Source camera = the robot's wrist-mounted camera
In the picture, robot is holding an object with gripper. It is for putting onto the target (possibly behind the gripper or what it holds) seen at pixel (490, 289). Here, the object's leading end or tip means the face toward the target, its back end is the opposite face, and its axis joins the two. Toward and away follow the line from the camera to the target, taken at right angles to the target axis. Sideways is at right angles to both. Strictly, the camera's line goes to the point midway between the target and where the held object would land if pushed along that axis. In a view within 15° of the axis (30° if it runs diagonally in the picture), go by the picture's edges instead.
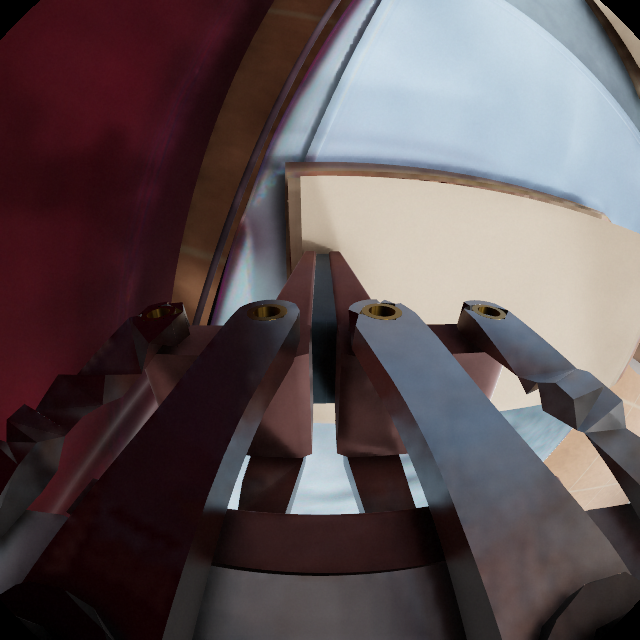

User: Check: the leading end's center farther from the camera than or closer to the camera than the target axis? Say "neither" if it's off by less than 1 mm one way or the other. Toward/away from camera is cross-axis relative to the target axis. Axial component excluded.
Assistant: farther

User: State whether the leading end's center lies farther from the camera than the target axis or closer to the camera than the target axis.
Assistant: farther

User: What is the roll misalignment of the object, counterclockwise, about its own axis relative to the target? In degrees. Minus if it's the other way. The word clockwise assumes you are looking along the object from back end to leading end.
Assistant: -1

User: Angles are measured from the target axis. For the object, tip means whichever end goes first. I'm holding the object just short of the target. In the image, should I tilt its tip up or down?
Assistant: Down

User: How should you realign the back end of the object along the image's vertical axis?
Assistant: Tilt it up

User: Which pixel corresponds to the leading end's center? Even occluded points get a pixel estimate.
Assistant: (549, 325)

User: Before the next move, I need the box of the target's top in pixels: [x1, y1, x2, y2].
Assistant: [292, 180, 608, 384]

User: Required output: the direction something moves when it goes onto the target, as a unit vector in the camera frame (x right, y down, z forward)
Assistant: [0.00, -0.36, 0.93]

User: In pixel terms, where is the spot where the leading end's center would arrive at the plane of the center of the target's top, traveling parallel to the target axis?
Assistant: (510, 302)
